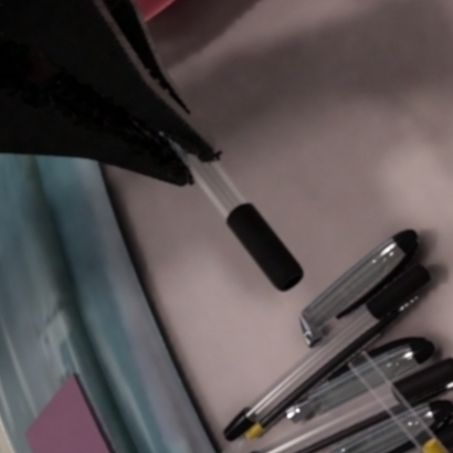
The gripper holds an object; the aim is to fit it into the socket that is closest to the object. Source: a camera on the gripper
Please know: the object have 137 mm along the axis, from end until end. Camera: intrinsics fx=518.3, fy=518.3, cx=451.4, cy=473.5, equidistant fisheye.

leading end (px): [356, 358]
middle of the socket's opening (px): [291, 282]
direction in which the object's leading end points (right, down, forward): [-0.60, -0.72, -0.36]
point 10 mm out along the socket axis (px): [313, 308]
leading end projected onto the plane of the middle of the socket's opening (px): [290, 278]
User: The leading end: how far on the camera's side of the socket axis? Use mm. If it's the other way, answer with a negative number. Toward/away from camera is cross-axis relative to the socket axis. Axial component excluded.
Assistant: 3.2
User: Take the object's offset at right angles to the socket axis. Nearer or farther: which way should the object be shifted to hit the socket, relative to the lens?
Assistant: Farther
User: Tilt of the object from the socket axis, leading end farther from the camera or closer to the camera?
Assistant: closer
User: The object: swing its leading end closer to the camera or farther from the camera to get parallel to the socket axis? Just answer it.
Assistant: farther
